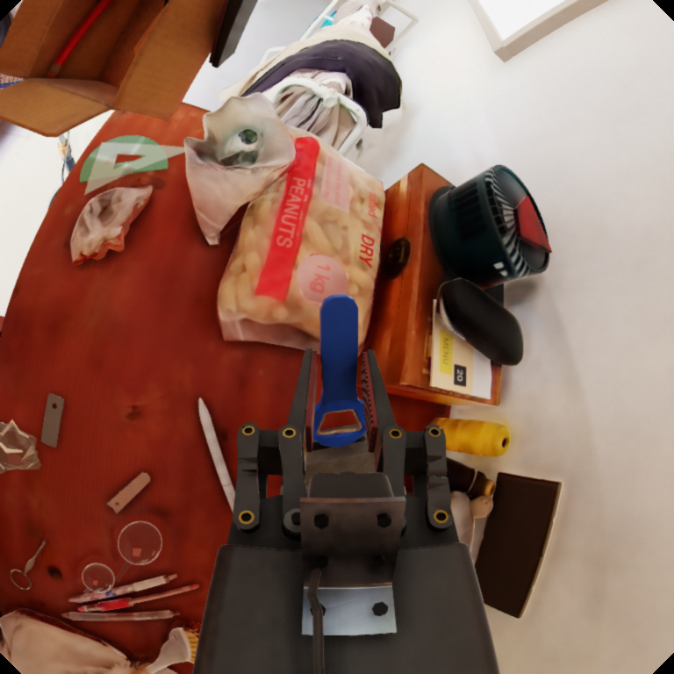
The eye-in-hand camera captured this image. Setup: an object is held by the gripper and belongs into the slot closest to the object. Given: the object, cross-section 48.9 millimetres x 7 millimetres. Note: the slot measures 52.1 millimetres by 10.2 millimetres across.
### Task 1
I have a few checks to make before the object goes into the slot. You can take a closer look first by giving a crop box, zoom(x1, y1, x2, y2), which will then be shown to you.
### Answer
zoom(230, 260, 510, 540)
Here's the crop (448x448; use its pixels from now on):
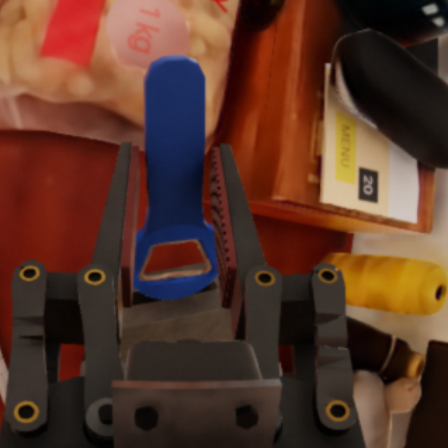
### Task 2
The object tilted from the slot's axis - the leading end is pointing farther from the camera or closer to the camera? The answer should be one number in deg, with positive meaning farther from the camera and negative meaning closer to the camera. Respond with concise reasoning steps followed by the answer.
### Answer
If it were straight, the object would be seen about 46° from end-on
It's seen about 46° from end-on
Its rear end leans 46 - 46 = 0°
Answer: 0
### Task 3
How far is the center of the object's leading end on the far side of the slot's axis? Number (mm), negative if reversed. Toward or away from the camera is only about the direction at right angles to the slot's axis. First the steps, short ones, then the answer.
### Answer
Leading end at (174, 295), slot at (169, 292)
Gap along the axis ≈ 6.8 mm
Pushed straight in, it lands at (174, 305)
Its miss has a component of 12.9 px closer to the camera
Scale that way ≈ 1.3 px/mm
Offset = 12.9 / 1.3 = 9.9 mm
Answer: -9.9
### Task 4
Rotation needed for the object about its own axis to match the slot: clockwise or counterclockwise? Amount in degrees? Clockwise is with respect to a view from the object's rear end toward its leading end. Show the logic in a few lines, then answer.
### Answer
Across its leading end, its midline runs from (158, 297) to (191, 293)
Matched to the slot, that would run from (158, 299) to (190, 292)
So it's rolled about 6° clockwise
Answer: 6 degrees counterclockwise
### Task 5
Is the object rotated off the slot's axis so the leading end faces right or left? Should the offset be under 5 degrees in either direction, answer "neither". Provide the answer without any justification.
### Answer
neither
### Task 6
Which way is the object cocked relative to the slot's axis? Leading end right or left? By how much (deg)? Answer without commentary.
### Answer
1 degree right
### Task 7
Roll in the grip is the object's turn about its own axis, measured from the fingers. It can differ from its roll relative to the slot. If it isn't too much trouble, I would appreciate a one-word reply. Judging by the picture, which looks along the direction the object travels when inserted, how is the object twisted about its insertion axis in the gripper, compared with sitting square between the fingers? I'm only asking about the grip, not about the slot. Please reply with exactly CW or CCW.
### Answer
CCW
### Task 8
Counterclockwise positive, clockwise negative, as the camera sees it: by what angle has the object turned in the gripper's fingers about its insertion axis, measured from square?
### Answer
10°
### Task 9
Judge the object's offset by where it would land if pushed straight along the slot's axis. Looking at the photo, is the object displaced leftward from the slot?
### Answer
No
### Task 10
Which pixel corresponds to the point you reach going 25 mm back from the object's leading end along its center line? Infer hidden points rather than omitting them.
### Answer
(174, 258)
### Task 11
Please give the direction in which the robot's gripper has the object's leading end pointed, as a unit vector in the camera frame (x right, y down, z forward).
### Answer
[0.00, 0.91, 0.42]
